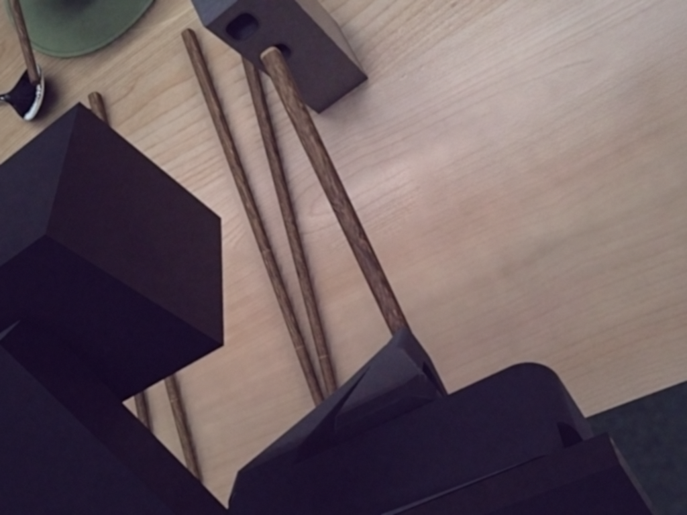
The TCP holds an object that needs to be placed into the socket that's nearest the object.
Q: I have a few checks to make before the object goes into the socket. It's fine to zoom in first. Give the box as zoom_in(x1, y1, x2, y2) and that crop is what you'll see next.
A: zoom_in(180, 0, 320, 140)
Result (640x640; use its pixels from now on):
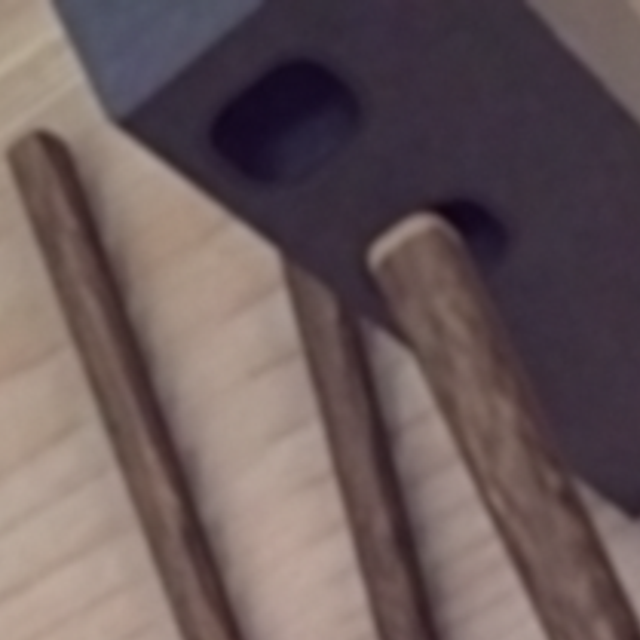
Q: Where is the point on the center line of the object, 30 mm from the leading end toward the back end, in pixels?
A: (544, 528)
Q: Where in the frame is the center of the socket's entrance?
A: (285, 122)
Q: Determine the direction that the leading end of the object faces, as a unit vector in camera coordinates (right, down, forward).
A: [-0.39, -0.86, 0.32]
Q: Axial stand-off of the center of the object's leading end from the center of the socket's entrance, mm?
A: 17 mm
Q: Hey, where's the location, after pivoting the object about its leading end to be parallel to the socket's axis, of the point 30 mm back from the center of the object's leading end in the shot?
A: (556, 525)
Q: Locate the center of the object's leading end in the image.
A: (412, 245)
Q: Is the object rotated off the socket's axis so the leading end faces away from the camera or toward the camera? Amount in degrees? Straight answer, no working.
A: Away, 1°
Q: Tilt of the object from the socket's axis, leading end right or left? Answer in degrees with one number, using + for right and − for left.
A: 2
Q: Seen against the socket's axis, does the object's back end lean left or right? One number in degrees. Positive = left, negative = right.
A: 2
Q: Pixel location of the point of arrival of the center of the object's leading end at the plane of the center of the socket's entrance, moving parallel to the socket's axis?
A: (335, 97)
